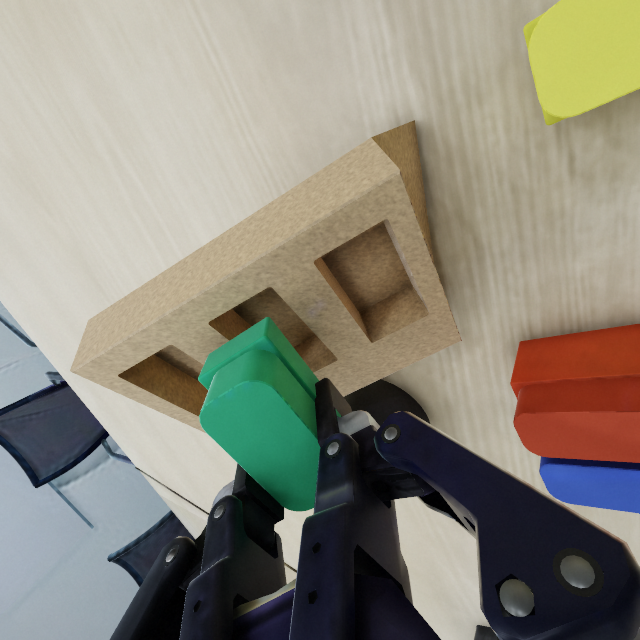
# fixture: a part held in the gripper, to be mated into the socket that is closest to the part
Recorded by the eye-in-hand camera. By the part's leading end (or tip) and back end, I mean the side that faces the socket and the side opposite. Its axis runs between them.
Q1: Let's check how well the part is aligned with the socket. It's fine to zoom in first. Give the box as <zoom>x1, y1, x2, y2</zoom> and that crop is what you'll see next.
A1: <zoom>80, 220, 390, 530</zoom>
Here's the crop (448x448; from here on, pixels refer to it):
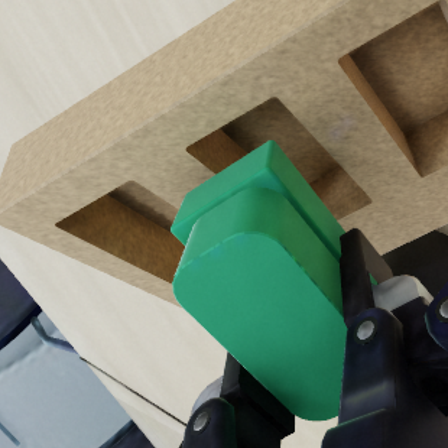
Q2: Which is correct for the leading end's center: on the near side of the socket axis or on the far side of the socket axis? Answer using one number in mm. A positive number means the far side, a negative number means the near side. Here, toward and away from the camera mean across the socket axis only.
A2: 5.6
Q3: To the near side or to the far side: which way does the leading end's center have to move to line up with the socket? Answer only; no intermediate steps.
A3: near side
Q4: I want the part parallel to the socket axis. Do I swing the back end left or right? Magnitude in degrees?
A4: right, 6°
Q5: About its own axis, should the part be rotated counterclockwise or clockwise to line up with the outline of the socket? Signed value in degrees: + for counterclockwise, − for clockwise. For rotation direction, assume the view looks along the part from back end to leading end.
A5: -1
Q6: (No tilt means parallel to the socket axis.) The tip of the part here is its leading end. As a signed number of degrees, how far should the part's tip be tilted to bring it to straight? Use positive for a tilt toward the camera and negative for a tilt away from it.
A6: +22°
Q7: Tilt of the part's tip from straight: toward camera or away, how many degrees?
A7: Away, 22°
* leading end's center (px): (291, 242)
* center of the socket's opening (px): (289, 178)
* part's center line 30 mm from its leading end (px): (288, 311)
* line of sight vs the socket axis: 49°
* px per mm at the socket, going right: 3.1
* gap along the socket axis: 20.8 mm
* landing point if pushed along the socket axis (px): (283, 190)
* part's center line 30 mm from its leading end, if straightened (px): (305, 337)
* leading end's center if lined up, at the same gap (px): (298, 230)
